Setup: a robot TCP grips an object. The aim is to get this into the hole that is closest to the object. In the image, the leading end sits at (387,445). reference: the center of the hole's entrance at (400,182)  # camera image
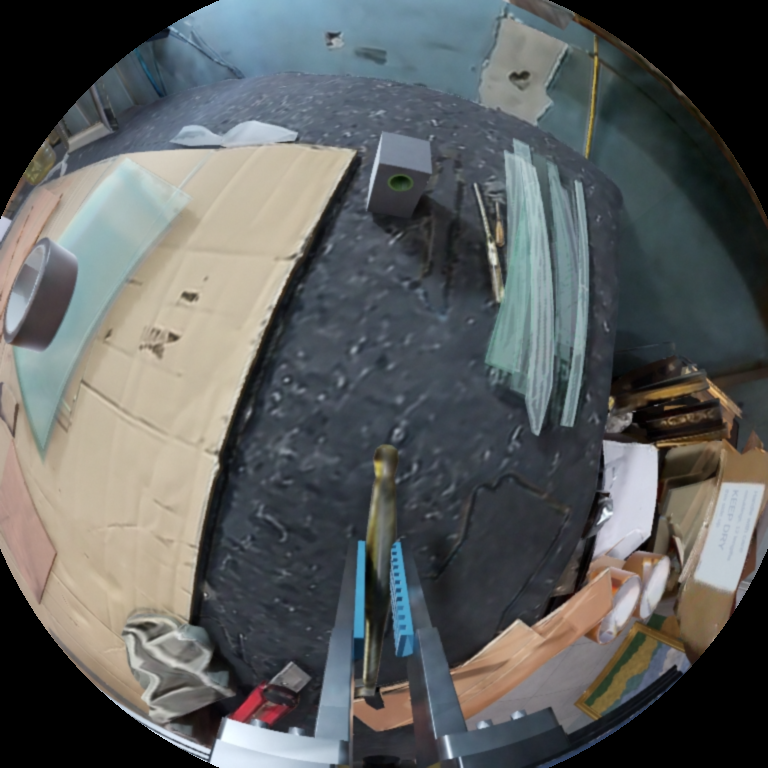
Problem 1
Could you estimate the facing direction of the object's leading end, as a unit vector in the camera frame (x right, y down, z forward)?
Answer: [0.07, -0.95, 0.30]
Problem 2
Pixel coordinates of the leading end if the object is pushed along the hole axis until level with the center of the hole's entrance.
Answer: (399,182)
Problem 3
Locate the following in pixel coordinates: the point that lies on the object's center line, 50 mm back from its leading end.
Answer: (378,558)
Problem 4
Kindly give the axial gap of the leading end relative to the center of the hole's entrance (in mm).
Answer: 145.5 mm
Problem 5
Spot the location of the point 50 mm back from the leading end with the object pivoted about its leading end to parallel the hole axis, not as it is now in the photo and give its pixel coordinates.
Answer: (381,551)
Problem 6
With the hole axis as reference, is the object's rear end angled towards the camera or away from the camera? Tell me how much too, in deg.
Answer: towards, 10 deg
